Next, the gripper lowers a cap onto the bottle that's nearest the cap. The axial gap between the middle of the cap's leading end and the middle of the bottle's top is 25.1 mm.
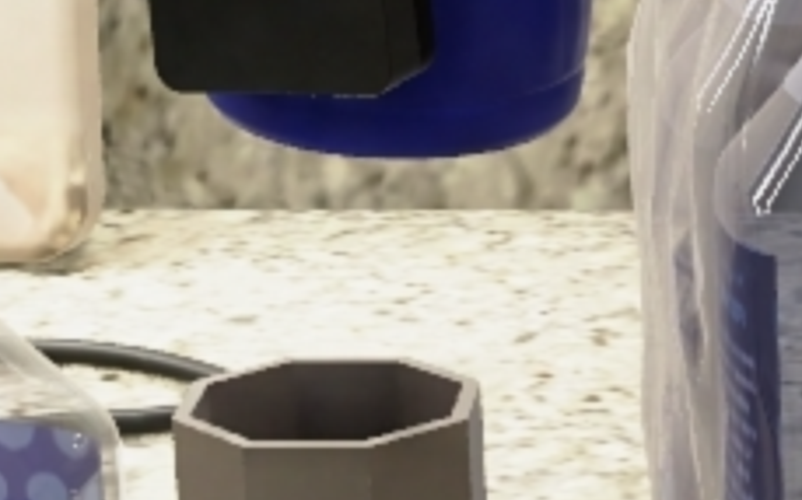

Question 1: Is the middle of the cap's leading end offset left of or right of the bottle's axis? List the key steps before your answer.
Lower end at [389, 101], bottle at [326, 399]
Gap along the axis ≈ 25.1 mm
Pushed straight on, it lands at [405, 388]
Its miss has a component of 80.3 px right
Scale that way ≈ 11.94 px/mm
Offset = 80.3 / 11.94 = 6.7 mm
Answer: Right
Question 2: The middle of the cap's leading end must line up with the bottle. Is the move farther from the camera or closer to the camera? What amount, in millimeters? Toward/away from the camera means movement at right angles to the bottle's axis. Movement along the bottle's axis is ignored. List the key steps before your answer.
Lower end at [389, 101], bottle at [326, 399]
Gap along the axis ≈ 25.1 mm
Pushed straight on, it lands at [405, 388]
Its miss has a component of 7.6 px farther from the camera
Scale that way ≈ 3.61 px/mm
Offset = 7.6 / 3.61 = 2.1 mm
Answer: 2.1 mm closer
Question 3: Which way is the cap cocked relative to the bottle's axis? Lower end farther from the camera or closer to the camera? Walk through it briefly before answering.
If it were straight, the cap would be seen about 77° from end-on
It's seen about 72° from end-on
Its rear end leans 77 - 72 = 5° closer to the camera, so its lower end points farther from the camera
Answer: Farther
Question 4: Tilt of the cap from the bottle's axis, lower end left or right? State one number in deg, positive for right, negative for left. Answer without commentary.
-5
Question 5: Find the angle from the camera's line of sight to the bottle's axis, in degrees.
72
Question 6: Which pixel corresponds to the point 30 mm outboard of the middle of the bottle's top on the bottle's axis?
[304, 55]
